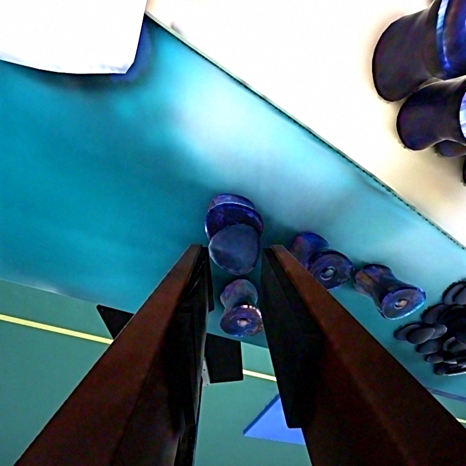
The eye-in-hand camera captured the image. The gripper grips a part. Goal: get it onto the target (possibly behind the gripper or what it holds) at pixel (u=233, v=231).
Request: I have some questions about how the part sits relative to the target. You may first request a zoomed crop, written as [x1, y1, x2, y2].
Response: [180, 200, 300, 320]
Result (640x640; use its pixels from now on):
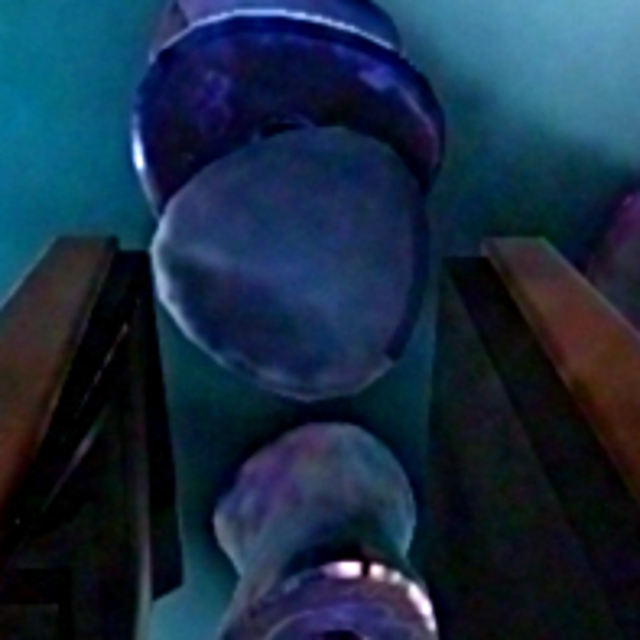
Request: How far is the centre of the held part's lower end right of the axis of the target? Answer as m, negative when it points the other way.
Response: 0.000
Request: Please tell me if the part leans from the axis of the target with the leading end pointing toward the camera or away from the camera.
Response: Away
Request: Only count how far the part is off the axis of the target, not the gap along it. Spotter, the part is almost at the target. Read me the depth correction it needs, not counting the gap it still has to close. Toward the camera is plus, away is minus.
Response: +6 mm
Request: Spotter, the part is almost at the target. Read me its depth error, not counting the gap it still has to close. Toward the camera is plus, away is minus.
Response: -6 mm
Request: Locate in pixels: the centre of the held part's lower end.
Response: [298, 260]
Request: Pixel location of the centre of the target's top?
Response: [284, 166]
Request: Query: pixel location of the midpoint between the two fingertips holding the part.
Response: [297, 412]
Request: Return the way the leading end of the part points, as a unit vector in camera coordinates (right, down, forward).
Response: [-0.03, -0.12, 0.99]
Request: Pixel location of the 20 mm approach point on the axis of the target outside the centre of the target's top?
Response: [303, 312]
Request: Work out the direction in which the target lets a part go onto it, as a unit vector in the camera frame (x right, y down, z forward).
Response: [-0.05, -0.39, 0.92]
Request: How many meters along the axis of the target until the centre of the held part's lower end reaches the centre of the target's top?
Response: 0.003 m
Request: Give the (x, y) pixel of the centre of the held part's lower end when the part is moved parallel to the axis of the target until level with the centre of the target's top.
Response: [295, 239]
